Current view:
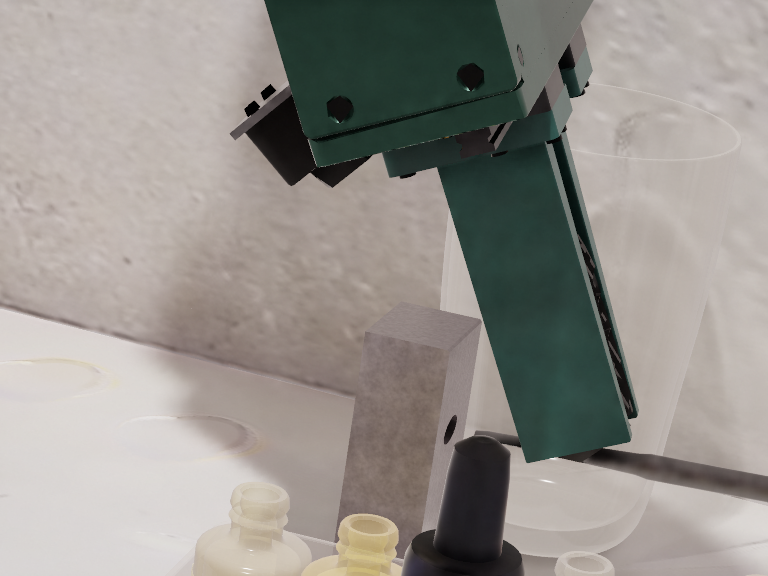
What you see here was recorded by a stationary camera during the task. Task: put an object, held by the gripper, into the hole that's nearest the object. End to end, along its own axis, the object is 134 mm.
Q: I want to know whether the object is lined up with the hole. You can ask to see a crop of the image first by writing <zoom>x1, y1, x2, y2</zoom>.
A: <zoom>420, 360, 530, 470</zoom>
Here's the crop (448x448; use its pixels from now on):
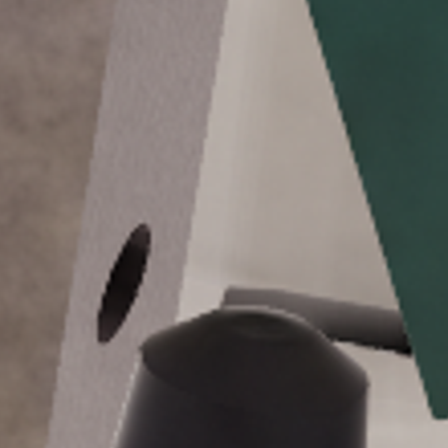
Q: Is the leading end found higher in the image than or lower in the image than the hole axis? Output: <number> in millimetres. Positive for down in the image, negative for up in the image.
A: -0.4
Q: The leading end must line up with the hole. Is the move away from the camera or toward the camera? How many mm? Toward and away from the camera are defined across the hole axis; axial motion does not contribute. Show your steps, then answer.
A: Leading end at (223, 299), hole at (123, 283)
Gap along the axis ≈ 6.8 mm
Pushed straight in, it lands at (108, 272)
Its miss has a component of 17.4 px toward the camera
Scale that way ≈ 3.7 px/mm
Offset = 17.4 / 3.7 = 4.7 mm
Answer: away, 4.7 mm
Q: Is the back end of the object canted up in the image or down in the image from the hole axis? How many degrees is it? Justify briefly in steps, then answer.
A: Leading end at (223, 299)
10 mm back along its center line: (398, 332)
If it were straight, that would be at (394, 340)
The difference has a component of 7.8 px up in the image
At about 17.89 px/mm, that's 7.8 / 17.89 = 0.4 mm
Its back end leans asin(0.4 / 10) = 2° that way, so its leading end points down in the image
Answer: up, 2°
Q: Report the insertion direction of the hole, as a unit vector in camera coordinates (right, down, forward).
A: [-0.95, -0.21, 0.24]
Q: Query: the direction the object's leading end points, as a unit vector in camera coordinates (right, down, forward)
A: [-0.97, -0.18, 0.13]
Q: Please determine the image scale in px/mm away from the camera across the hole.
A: 3.7
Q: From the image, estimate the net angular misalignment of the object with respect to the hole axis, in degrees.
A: 7°
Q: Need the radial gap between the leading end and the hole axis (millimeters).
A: 4.7 mm
